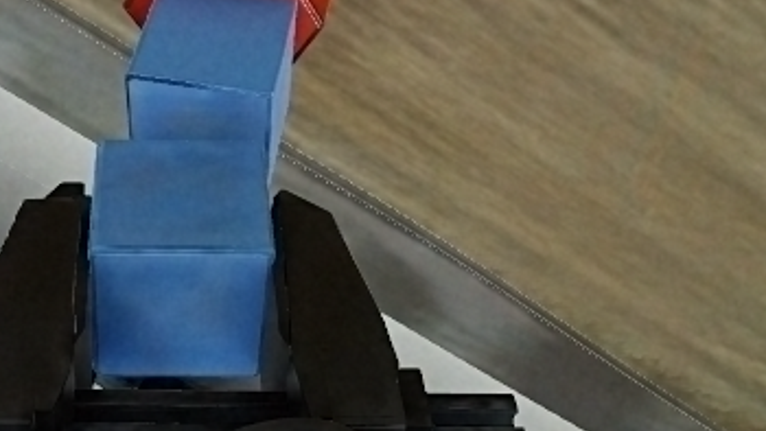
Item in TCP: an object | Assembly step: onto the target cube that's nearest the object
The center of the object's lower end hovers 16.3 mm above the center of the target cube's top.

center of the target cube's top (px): [198, 141]
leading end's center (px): [178, 205]
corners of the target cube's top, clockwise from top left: [122, 72], [274, 95], [267, 204], [131, 181]
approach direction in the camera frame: [0.21, -0.76, 0.61]
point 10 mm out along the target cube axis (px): [186, 179]
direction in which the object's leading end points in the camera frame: [-0.03, -0.65, 0.76]
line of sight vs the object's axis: 39°
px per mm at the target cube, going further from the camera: 3.5
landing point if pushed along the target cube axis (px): [197, 142]
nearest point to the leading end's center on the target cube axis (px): [178, 204]
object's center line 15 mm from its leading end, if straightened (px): [158, 268]
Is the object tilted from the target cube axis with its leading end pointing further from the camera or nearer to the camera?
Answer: further
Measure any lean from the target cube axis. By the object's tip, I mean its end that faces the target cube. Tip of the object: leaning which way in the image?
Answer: Left
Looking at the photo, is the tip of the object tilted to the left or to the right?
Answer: To the left.
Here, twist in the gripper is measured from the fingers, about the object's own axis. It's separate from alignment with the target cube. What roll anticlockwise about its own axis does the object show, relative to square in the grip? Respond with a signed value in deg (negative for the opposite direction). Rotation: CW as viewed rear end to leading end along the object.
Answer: 1
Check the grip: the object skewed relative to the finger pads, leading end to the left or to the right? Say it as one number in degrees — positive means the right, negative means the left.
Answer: 0
